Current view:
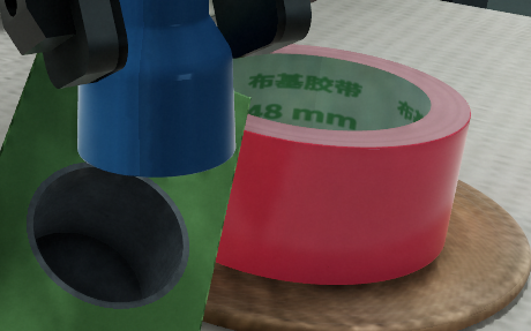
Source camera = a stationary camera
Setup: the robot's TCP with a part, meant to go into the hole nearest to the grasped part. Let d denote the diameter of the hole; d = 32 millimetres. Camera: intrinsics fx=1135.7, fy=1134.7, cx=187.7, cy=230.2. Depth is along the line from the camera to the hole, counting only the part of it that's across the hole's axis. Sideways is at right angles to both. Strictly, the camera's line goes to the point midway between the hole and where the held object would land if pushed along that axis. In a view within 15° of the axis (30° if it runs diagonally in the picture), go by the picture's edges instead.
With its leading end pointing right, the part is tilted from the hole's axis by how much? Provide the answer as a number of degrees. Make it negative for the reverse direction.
+28
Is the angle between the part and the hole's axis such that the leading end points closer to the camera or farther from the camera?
Closer
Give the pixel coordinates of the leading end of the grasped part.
(156, 148)
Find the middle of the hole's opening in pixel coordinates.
(109, 232)
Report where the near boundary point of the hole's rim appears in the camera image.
(76, 291)
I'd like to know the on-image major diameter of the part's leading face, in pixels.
158 px
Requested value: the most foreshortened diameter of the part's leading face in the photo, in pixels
56 px
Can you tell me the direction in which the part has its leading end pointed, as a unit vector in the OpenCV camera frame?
[0.00, 0.91, 0.42]
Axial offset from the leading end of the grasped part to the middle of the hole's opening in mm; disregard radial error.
31.7 mm
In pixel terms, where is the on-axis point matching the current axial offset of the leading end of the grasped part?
(157, 148)
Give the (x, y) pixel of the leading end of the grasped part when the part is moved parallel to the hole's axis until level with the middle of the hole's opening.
(109, 232)
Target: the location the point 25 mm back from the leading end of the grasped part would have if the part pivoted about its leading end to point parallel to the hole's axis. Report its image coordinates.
(203, 65)
